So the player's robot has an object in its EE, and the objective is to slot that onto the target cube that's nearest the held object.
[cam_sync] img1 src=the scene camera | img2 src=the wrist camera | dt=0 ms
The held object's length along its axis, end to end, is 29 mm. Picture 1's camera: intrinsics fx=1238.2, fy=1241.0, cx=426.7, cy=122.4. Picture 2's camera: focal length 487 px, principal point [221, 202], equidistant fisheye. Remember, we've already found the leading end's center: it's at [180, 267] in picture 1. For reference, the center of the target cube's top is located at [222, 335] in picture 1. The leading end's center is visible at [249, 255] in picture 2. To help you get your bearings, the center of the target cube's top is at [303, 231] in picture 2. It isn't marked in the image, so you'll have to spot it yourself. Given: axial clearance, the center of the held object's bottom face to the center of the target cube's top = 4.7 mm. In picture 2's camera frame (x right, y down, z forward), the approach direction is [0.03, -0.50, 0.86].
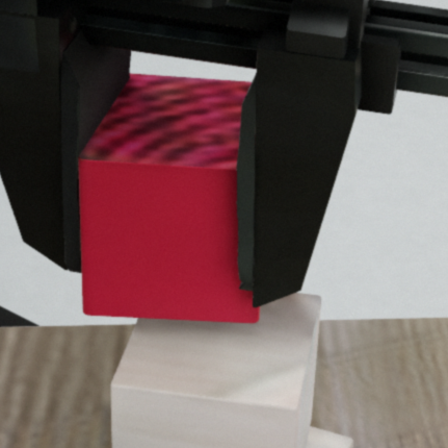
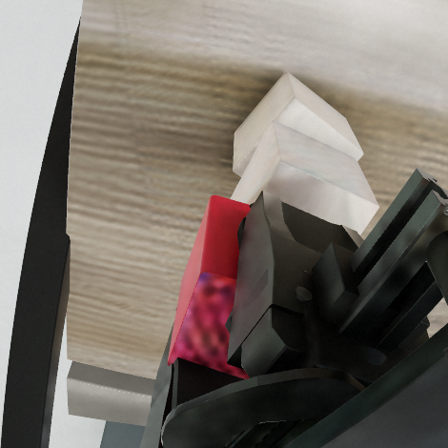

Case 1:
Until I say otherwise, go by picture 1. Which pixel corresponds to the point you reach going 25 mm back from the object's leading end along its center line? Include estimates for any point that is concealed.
[182, 142]
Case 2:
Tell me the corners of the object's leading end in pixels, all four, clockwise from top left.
[109, 215], [267, 224], [258, 324], [81, 315]
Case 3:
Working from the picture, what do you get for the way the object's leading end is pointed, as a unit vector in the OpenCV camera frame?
[-0.11, 0.87, 0.49]
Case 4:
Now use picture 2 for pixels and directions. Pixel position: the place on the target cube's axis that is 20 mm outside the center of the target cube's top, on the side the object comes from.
[313, 281]
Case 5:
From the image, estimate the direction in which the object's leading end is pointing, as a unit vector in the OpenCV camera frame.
[0.03, -0.50, 0.87]
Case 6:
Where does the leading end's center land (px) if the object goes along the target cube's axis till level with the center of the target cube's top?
[249, 245]
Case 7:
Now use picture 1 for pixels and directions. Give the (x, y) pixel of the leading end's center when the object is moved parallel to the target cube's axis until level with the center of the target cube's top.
[180, 289]
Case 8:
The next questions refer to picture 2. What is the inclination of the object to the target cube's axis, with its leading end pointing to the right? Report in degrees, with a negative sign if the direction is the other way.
0
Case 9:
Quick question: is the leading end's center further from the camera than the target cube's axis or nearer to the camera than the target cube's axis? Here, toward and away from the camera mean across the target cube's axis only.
further
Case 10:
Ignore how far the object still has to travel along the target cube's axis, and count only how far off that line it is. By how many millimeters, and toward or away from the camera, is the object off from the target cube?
2.2 mm away from the camera.
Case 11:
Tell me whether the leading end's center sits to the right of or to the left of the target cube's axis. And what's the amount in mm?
left, 14.4 mm
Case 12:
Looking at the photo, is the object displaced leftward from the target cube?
Yes
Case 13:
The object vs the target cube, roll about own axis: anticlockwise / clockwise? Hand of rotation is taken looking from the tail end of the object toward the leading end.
anticlockwise
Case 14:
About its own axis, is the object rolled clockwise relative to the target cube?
no
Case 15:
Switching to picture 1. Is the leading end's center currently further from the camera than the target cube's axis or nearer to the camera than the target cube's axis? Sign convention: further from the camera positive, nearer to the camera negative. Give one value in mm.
12.7
